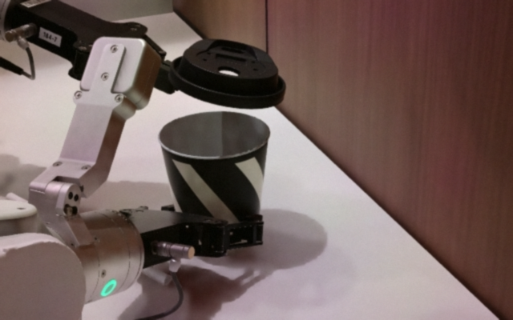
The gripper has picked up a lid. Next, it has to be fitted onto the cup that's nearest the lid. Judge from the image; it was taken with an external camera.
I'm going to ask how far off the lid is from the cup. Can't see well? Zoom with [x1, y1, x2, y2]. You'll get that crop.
[110, 0, 380, 270]
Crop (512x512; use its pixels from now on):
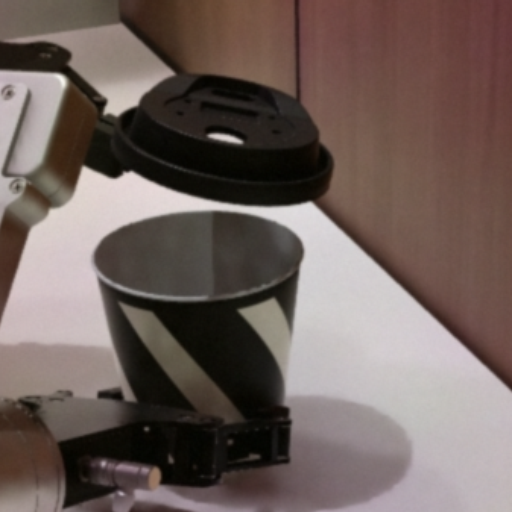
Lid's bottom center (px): [221, 162]
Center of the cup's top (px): [197, 251]
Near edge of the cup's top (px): [199, 298]
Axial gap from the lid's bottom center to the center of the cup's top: 39.4 mm
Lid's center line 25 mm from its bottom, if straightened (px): [218, 103]
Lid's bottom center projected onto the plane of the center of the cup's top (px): [224, 250]

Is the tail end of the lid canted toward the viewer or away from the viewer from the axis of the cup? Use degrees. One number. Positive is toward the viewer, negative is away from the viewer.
-1

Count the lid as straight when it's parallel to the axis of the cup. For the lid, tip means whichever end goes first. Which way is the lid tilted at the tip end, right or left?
Left

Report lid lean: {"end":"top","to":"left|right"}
{"end":"top","to":"right"}
